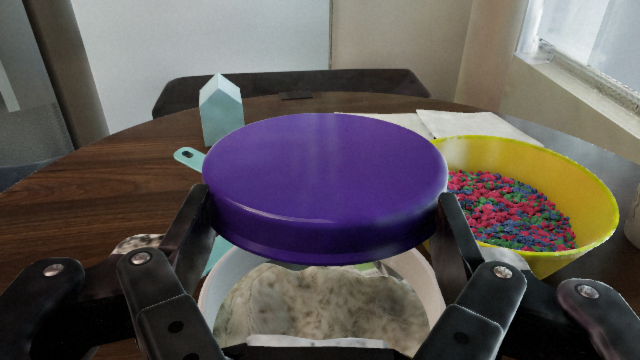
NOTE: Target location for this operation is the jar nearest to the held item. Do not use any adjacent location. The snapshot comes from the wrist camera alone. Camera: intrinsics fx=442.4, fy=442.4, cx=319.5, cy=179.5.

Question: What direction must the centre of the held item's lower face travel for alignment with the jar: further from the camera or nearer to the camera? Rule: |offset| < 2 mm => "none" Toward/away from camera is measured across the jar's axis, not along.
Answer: Nearer
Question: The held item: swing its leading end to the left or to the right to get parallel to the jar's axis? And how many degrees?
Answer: 0.4 degrees left
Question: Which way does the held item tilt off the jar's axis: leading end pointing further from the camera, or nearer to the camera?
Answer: Nearer
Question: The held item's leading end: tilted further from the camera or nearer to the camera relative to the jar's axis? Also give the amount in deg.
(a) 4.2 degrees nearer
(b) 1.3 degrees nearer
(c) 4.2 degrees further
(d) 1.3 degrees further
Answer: a
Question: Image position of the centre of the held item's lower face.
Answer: (324, 187)
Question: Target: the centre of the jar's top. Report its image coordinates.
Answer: (322, 288)
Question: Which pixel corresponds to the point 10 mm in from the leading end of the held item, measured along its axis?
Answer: (324, 165)
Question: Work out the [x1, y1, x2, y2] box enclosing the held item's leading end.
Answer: [201, 138, 448, 267]
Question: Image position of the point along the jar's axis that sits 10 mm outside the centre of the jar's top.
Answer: (323, 268)
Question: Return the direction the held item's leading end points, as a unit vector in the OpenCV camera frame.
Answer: [-0.01, 0.87, 0.49]
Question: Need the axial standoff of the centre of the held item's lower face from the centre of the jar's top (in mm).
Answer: 22.5
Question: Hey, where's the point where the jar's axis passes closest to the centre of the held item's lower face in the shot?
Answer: (323, 241)
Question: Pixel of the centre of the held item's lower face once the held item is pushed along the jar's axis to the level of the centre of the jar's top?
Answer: (323, 231)
